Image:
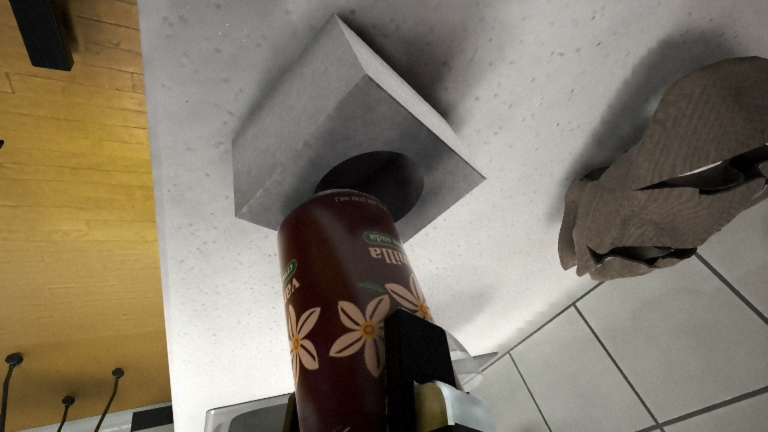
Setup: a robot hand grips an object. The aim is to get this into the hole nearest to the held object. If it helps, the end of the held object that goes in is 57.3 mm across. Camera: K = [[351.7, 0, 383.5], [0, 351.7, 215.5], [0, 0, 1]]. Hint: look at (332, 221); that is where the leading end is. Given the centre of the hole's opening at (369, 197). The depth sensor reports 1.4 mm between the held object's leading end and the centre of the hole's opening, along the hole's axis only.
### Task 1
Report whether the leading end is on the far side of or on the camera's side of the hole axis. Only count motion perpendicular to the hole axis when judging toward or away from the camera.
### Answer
far side

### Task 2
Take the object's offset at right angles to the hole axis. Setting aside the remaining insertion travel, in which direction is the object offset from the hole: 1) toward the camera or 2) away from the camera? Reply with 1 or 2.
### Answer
2
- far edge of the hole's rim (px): (378, 230)
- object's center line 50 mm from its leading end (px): (356, 309)
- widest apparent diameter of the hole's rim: 117 px
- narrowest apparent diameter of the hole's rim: 78 px
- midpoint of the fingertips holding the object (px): (360, 352)
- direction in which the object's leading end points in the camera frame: [-0.29, -0.73, 0.62]
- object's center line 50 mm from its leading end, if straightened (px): (356, 309)
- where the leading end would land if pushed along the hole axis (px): (332, 219)
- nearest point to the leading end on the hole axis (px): (370, 199)
